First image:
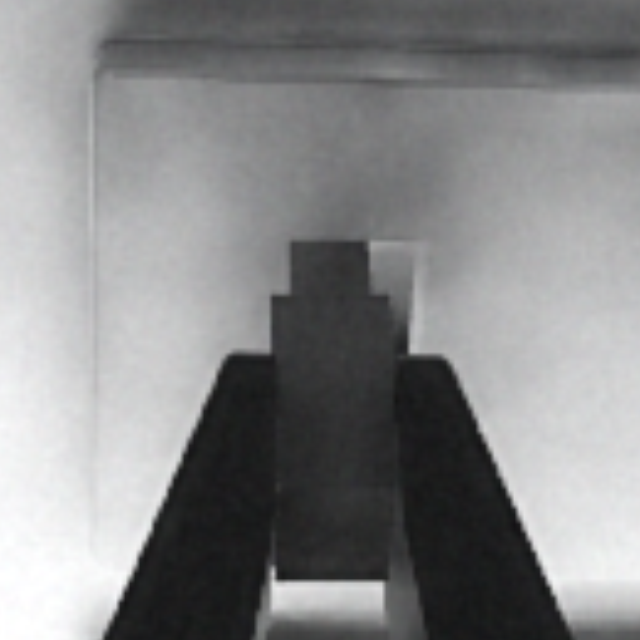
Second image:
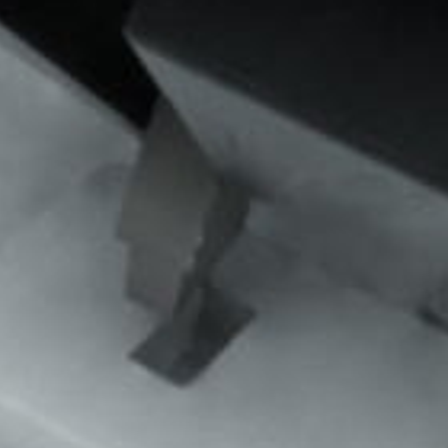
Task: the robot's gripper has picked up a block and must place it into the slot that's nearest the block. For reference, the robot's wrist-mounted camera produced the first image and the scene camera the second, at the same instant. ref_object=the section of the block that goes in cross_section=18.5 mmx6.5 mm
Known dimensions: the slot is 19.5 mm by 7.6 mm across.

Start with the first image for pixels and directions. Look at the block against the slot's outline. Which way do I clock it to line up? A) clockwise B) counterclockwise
A
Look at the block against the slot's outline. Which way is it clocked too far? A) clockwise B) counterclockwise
B
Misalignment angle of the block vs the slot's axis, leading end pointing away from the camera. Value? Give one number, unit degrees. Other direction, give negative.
-12
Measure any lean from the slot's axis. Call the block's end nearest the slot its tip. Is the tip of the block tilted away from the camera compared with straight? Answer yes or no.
no
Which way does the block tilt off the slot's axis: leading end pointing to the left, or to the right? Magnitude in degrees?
2° right
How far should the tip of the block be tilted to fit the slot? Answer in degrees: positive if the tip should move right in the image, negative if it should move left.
-2°
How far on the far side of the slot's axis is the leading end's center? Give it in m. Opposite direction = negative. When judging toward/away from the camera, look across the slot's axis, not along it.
-0.0046
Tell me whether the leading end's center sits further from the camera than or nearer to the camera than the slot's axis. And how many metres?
0.0046 m nearer
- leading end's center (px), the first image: (327, 329)
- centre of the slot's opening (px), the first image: (379, 342)
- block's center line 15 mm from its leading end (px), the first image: (331, 443)
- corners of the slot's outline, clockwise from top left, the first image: (343, 240), (429, 243), (414, 439), (331, 437)
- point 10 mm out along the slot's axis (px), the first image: (386, 394)
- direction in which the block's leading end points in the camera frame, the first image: [0.03, -0.48, 0.88]
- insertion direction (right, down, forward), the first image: [0.03, -0.29, 0.96]
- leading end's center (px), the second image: (185, 260)
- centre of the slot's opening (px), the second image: (196, 333)
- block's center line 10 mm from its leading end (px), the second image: (198, 196)
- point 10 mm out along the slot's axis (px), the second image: (217, 263)
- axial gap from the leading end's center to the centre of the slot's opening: 0.0056 m
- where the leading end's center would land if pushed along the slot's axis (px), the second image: (174, 299)
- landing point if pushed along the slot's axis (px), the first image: (325, 302)
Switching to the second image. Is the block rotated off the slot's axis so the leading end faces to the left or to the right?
right
